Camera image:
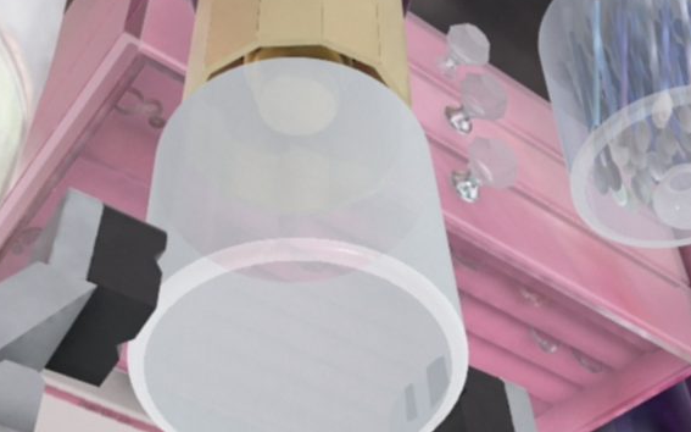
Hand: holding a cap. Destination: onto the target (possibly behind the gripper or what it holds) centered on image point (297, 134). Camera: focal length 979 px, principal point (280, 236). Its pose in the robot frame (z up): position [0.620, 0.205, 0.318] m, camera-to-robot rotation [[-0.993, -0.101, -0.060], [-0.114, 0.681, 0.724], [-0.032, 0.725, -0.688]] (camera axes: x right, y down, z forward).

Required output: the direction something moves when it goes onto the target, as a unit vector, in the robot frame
[0.00, 0.00, -1.00]
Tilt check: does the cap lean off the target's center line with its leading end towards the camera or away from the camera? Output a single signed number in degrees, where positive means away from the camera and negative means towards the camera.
7
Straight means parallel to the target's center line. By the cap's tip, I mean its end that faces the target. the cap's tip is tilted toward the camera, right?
no
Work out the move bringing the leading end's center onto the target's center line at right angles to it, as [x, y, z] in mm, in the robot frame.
[-0.4, -0.5, 0.0]
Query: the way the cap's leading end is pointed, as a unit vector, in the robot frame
[0.01, 0.12, -0.99]
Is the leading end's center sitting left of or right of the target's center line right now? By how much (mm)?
0.5 mm left
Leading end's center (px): (292, 179)
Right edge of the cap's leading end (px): (430, 181)
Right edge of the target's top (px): (414, 137)
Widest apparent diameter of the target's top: 232 px
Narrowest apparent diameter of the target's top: 177 px
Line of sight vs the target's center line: 41°
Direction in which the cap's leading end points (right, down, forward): [0.01, -0.64, 0.77]
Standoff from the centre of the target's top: 11.7 mm
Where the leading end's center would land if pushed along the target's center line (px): (294, 135)
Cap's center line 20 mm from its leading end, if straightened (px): (290, 263)
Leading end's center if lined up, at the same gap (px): (295, 177)
